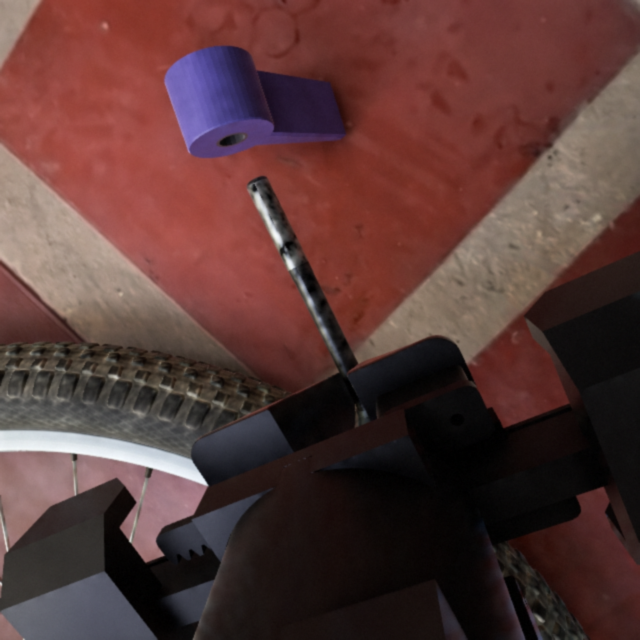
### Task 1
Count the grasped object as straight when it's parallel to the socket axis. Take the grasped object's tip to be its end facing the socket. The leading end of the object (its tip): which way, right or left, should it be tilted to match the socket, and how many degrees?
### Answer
Right, 8°
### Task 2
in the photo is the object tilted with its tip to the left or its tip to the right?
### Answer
left
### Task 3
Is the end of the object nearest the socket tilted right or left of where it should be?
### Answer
left
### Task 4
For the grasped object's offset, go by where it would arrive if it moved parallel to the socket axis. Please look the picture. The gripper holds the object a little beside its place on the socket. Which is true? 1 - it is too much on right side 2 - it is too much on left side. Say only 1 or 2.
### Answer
1
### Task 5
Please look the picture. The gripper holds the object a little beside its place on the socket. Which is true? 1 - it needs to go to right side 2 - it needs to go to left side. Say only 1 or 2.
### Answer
2
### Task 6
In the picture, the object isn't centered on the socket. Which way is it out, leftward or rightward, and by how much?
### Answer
Rightward, 3.7 mm
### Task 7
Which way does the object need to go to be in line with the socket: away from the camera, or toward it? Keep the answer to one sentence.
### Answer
It needs to go toward the camera.
